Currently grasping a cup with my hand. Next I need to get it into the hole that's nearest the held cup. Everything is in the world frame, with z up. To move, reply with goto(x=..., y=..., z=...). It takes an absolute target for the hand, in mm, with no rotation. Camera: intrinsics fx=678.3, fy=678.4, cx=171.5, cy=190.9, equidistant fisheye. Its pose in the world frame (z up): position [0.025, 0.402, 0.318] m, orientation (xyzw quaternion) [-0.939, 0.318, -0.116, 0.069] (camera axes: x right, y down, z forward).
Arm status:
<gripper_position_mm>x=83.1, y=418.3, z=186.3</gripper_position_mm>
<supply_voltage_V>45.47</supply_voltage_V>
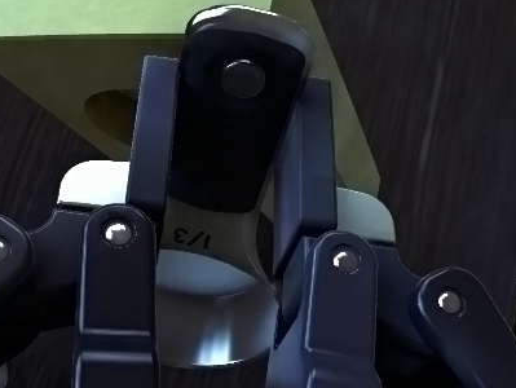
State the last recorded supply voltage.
45.47 V

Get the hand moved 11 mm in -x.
goto(x=72.1, y=418.3, z=186.3)
